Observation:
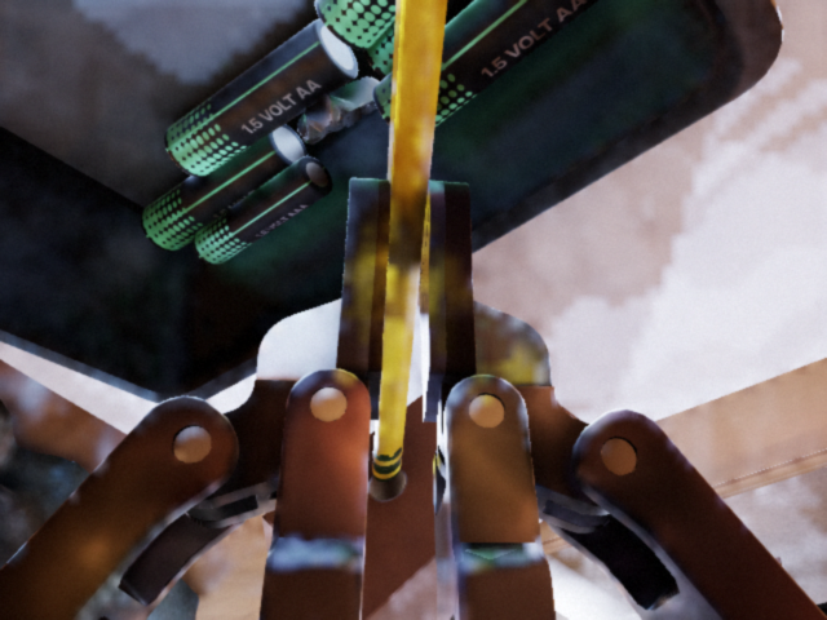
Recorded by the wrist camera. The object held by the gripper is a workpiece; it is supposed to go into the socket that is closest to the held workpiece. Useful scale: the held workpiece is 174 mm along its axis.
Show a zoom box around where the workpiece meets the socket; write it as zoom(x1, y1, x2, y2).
zoom(290, 390, 420, 520)
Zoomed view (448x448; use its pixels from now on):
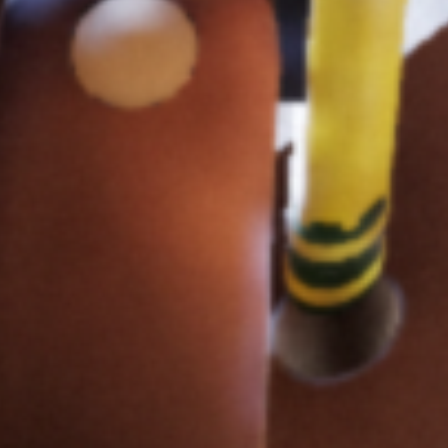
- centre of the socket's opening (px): (337, 322)
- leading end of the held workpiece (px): (336, 283)
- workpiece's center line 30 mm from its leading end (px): (352, 67)
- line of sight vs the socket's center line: 31°
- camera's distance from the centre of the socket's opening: 21.9 cm
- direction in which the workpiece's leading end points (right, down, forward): [-0.06, 0.66, 0.75]
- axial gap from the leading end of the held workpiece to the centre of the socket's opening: 0.26 cm
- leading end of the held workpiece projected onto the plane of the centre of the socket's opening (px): (335, 301)
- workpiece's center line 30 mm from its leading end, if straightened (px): (350, 51)

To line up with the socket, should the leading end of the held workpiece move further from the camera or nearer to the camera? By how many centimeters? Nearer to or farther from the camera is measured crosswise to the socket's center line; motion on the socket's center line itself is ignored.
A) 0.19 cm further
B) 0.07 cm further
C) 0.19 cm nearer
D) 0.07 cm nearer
C

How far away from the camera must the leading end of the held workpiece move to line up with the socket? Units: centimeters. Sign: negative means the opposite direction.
-0.19

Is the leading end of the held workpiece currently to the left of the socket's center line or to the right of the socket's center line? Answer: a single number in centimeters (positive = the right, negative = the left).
-0.02

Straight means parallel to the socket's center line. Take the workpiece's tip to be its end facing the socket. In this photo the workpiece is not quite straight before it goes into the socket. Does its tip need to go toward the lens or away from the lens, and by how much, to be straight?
Toward the lens, 3°

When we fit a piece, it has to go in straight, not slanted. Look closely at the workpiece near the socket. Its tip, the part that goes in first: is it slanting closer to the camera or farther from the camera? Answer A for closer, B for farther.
B
